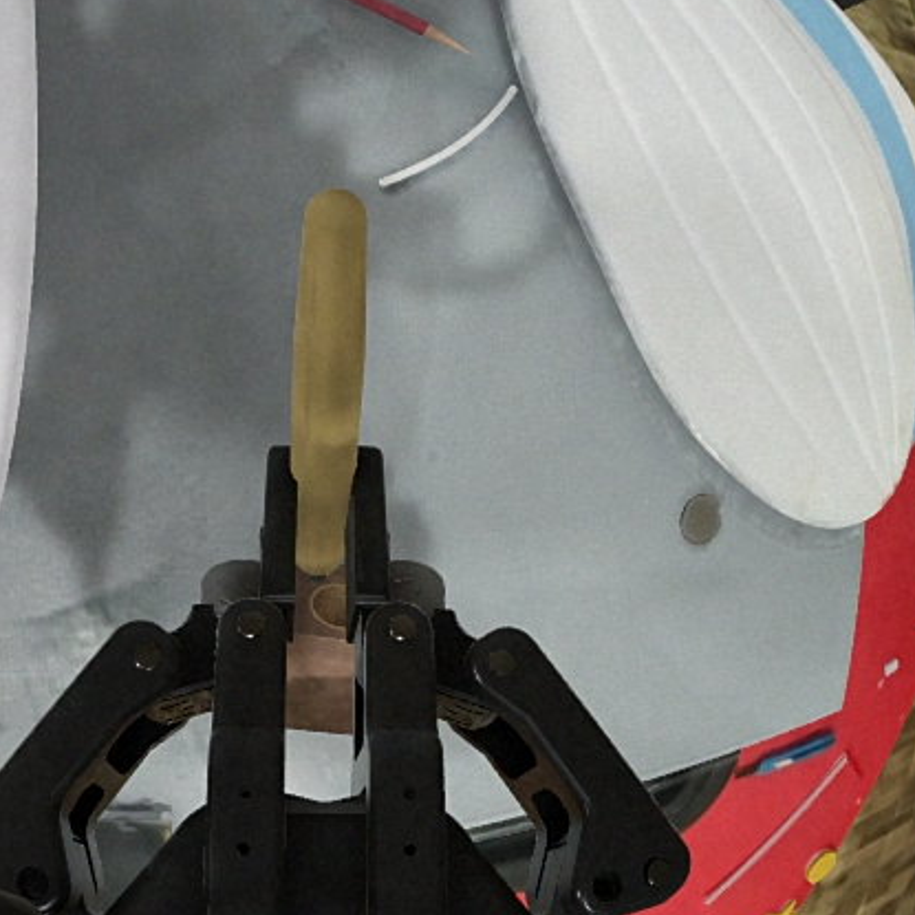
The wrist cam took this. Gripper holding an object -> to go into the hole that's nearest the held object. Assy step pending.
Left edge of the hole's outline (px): [312, 599]

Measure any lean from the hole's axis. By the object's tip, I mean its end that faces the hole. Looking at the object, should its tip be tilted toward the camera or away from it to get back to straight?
toward

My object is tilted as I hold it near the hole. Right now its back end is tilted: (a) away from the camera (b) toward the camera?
b

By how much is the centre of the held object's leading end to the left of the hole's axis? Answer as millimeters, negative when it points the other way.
+9

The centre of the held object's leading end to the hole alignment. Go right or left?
Right
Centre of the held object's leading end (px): [317, 579]
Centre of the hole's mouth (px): [340, 606]
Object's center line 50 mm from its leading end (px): [321, 496]
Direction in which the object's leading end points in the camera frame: [-0.01, 0.42, 0.91]
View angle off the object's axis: 22°
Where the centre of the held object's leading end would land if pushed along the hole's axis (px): [311, 602]
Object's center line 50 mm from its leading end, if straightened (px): [350, 435]

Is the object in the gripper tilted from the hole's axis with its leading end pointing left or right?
Right

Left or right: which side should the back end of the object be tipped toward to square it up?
Right
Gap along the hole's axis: 10 mm
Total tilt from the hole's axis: 25°
